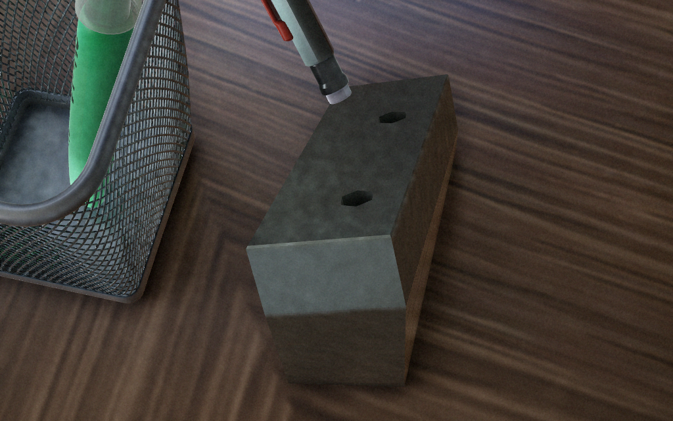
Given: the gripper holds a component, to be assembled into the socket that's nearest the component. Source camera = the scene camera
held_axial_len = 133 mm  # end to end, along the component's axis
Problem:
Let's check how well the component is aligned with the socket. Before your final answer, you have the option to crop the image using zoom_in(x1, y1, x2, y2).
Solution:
zoom_in(210, 0, 470, 260)
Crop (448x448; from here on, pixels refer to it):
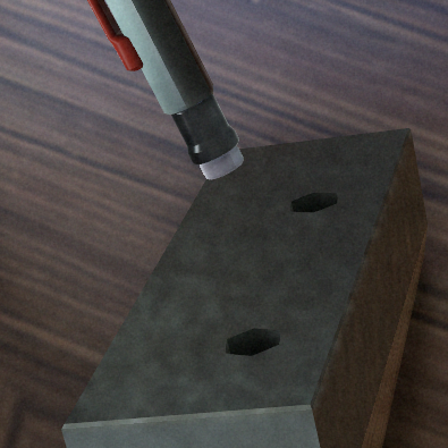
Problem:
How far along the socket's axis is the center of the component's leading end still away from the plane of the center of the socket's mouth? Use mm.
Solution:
26.2 mm
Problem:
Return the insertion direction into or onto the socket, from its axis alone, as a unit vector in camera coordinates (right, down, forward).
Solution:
[0.21, 0.88, 0.43]
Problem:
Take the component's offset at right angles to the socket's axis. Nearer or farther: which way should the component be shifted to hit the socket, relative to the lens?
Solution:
Nearer
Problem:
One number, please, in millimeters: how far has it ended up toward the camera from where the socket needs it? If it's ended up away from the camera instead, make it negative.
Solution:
-5.3 mm
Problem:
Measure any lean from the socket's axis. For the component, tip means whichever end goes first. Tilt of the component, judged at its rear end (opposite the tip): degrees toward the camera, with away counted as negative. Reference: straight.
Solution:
-8°
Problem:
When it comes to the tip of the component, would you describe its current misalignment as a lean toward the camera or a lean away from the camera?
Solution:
Toward
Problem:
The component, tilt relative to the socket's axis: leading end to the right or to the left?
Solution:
Right
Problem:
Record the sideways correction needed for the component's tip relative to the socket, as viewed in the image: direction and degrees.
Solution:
Left, 14°
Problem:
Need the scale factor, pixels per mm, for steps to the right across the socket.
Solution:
6.5
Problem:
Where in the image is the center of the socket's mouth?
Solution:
(252, 341)
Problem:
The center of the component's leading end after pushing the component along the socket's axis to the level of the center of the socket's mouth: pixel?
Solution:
(260, 325)
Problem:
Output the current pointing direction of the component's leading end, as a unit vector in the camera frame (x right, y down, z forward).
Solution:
[0.45, 0.84, 0.29]
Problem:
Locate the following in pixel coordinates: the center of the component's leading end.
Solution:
(226, 170)
